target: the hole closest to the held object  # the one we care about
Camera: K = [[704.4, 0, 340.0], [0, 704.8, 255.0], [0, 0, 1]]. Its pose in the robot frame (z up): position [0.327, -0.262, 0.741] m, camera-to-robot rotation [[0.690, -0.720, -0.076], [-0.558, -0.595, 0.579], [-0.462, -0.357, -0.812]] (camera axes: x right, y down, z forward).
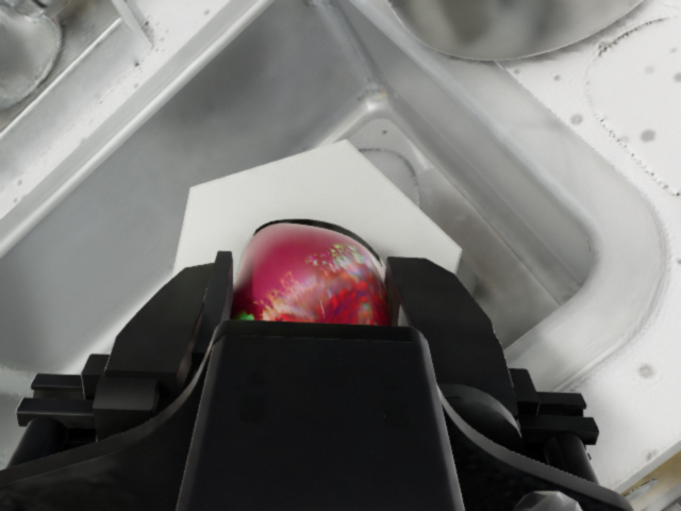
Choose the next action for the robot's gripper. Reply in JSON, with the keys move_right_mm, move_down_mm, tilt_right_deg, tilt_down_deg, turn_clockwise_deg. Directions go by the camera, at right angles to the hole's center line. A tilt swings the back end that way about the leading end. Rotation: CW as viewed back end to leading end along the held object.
{"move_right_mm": 0.2, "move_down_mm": 0.2, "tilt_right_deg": -1, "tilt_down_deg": 1, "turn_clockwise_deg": 0}
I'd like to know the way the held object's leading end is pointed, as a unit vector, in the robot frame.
[-0.02, 0.66, -0.75]
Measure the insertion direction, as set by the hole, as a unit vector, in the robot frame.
[0.00, 0.67, -0.74]
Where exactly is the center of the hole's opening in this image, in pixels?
[310, 296]
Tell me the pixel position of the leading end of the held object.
[309, 297]
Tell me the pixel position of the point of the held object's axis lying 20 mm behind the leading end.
[309, 311]
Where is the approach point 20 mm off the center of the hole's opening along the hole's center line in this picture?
[309, 312]
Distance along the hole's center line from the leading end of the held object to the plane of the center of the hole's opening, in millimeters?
Hard to tell from nearly end-on: about 0 to 5 mm. A side view would help.
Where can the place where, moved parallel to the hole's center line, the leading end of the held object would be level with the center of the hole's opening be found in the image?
[309, 295]
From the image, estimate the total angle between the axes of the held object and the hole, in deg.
2
